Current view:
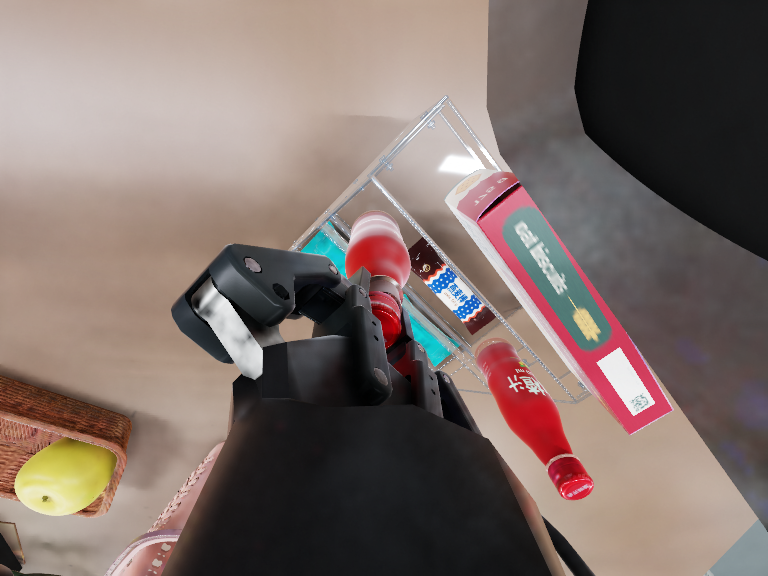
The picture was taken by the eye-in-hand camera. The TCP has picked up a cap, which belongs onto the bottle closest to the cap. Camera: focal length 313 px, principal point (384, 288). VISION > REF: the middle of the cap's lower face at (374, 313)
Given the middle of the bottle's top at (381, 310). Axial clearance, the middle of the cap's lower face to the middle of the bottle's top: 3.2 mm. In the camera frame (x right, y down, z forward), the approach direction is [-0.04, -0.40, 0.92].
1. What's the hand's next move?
Swing the cap's back end 2.2 degrees right, pivoting on its leading end. Shift the cap 0.0038 m right. Then push it straight on.

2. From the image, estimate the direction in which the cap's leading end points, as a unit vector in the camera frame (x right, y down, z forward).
[-0.01, -0.39, 0.92]

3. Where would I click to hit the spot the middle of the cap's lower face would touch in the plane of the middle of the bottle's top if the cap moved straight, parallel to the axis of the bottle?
(374, 310)
